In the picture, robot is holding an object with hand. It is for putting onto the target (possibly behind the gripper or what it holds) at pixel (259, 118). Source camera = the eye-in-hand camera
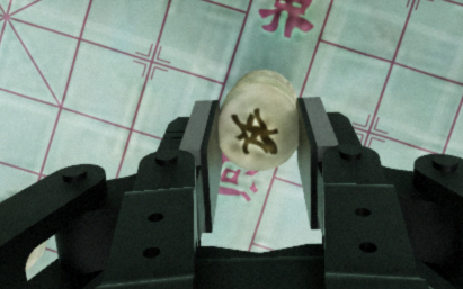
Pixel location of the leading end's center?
(258, 121)
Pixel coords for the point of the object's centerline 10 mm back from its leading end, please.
(258, 132)
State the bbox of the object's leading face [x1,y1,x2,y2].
[218, 82, 298, 159]
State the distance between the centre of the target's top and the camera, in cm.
16.5 cm
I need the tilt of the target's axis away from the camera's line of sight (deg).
11°
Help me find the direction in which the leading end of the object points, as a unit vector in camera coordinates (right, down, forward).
[0.01, -0.22, 0.98]
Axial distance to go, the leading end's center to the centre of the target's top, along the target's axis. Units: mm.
Can't tell exactly from nearly end-on: roughly 0 to 10 mm. A look from the side would help.
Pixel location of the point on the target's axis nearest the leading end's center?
(259, 120)
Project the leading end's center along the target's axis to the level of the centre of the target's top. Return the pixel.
(258, 118)
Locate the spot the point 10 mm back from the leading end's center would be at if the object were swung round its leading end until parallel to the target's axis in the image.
(257, 128)
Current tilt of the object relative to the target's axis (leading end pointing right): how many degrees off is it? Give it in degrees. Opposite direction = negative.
-1
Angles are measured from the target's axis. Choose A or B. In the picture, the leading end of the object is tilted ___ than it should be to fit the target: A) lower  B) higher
B
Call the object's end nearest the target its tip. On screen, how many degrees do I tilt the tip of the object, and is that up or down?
8°, down
